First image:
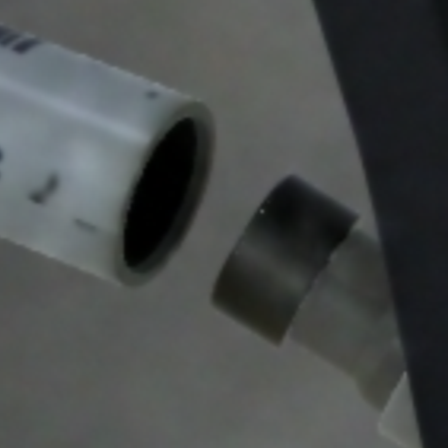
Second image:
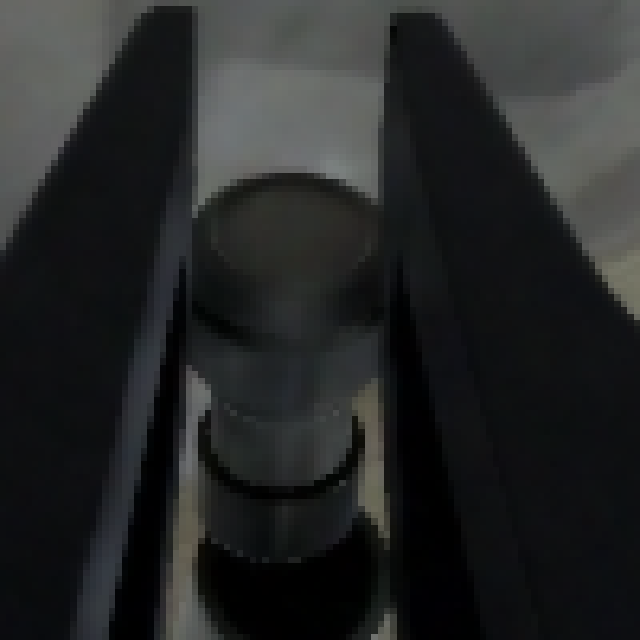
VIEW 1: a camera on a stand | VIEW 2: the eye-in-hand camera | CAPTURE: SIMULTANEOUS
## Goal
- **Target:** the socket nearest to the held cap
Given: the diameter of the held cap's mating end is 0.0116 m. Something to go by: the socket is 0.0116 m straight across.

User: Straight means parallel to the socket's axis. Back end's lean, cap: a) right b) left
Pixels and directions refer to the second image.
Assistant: b

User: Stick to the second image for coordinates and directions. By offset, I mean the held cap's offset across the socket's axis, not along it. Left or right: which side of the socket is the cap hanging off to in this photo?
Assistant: left

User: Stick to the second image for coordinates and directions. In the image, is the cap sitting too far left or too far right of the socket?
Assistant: Left

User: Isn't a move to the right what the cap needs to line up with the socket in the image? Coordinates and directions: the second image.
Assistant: Yes

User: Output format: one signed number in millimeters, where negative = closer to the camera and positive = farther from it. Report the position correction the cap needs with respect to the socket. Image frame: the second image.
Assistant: -1

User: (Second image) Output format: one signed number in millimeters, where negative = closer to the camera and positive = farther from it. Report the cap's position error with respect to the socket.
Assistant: 1

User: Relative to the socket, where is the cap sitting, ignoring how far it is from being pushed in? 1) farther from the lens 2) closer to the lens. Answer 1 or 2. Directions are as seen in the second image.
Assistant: 1

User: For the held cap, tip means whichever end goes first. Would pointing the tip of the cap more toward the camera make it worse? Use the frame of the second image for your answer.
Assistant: Yes
